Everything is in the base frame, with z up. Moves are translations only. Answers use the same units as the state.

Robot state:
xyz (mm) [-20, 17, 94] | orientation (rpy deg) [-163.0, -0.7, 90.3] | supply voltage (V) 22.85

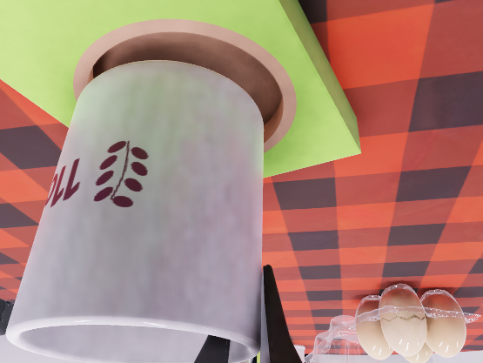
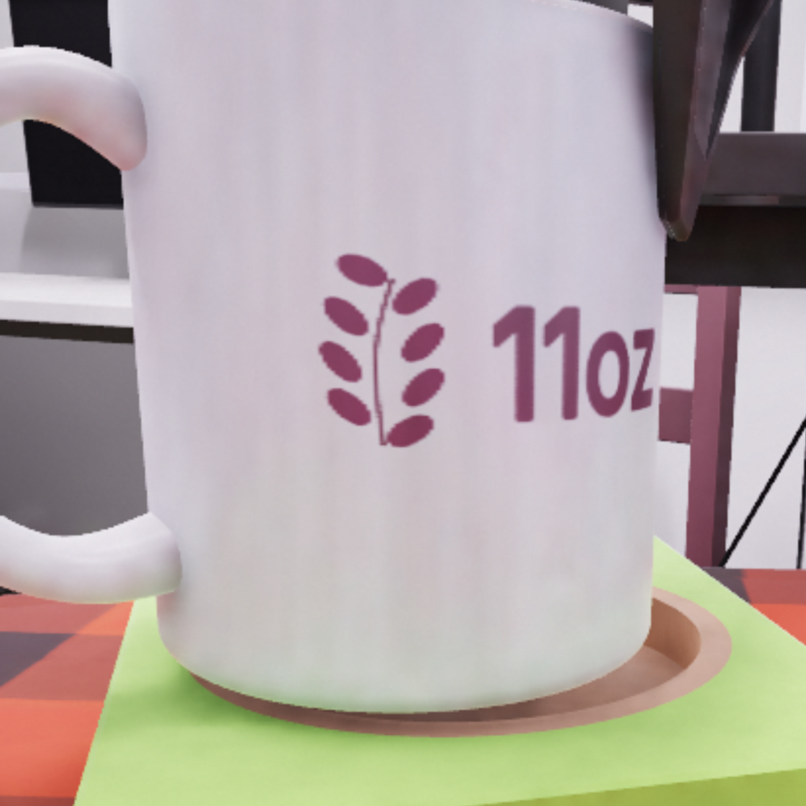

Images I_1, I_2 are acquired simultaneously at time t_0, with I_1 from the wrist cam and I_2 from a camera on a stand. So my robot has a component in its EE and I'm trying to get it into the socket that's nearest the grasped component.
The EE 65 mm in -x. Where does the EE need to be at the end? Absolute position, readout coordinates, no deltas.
[-85, 17, 94]
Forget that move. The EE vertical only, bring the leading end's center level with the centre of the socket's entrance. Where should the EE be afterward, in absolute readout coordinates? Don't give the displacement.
[-20, 17, 92]
